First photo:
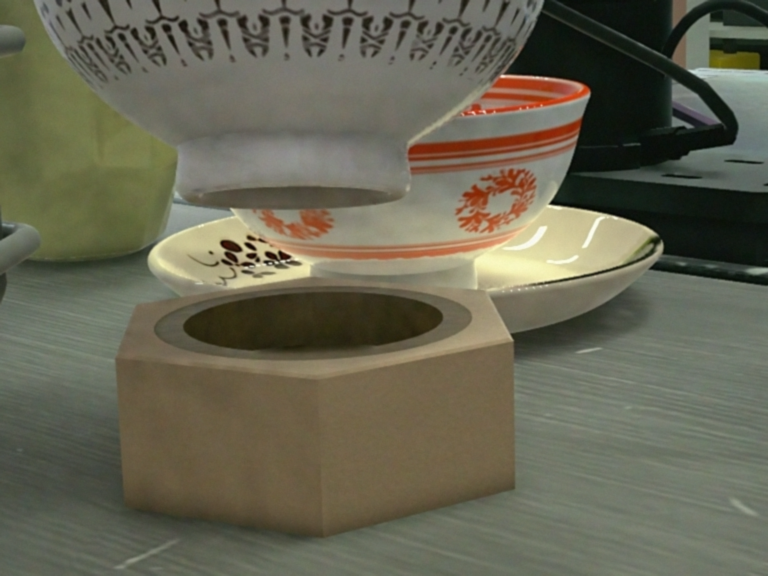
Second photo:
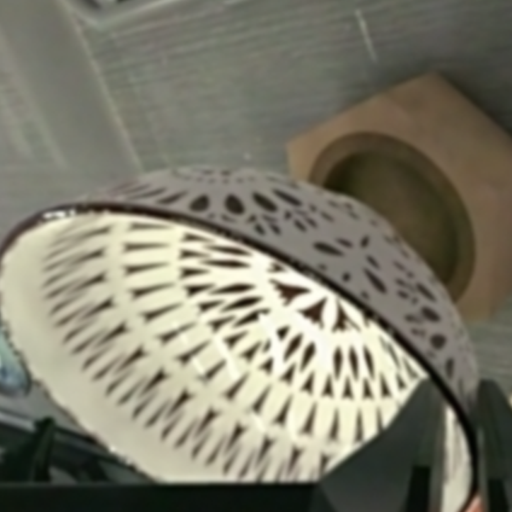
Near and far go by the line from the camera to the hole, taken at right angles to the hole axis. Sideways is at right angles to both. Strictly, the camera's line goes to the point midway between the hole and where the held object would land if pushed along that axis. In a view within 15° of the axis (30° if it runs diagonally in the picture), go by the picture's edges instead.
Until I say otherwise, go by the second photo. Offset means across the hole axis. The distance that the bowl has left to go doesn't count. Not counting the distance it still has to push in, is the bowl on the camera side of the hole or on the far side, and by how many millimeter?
On the camera side, 3 mm.
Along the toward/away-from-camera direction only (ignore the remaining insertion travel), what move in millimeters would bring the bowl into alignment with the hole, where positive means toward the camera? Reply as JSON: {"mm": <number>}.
{"mm": -3}
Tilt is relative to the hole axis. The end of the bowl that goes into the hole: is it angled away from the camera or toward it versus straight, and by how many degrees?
Away from the camera, 3°
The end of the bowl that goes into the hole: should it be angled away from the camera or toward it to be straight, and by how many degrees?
Toward the camera, 3°
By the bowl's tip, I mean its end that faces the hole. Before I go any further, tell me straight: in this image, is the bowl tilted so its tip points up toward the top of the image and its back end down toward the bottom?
Yes
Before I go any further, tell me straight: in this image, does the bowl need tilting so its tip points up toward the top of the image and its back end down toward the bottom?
No
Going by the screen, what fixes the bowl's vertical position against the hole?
Bring it lower
